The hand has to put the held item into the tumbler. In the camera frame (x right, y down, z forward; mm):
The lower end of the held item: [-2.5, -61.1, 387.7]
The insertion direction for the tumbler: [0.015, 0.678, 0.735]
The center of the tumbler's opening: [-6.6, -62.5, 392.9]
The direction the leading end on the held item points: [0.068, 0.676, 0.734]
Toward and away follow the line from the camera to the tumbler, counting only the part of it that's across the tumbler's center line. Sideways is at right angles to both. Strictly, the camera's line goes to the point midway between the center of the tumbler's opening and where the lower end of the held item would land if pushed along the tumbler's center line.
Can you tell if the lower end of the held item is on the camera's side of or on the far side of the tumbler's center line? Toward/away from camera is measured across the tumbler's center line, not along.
Camera's side
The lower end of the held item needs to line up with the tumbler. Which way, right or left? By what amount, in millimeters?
Left, 4.0 mm
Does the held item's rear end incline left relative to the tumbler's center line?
Yes
